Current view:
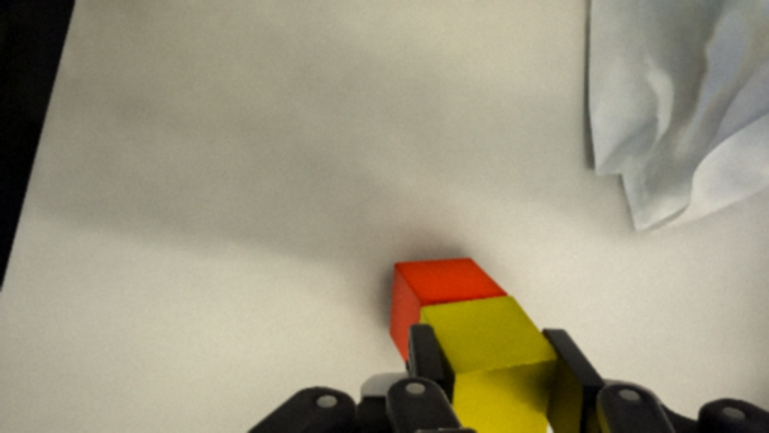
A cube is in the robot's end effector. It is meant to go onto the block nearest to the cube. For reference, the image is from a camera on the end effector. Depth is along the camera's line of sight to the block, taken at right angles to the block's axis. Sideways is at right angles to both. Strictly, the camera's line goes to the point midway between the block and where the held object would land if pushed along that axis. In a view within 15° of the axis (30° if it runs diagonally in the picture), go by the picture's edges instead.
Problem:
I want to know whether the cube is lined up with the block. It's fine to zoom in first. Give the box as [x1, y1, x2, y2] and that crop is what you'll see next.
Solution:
[340, 203, 570, 433]
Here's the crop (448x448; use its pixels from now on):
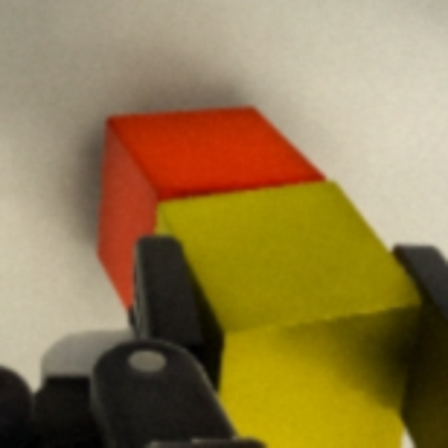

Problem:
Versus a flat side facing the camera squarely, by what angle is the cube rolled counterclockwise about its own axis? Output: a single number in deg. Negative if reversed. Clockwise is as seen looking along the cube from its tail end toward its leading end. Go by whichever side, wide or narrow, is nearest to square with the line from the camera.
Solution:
-28

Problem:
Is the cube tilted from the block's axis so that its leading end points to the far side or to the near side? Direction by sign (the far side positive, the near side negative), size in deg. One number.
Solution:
-3

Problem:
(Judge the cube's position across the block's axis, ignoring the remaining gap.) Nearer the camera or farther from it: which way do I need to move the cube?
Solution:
Farther from it.

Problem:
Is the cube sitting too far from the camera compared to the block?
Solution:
No
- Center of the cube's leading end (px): (239,268)
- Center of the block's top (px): (238,266)
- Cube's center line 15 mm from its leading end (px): (275,331)
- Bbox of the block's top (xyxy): [146, 177, 331, 354]
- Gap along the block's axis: 3.8 mm
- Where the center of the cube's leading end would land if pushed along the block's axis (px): (230,256)
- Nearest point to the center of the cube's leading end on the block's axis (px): (248,278)
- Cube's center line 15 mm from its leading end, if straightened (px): (280,322)
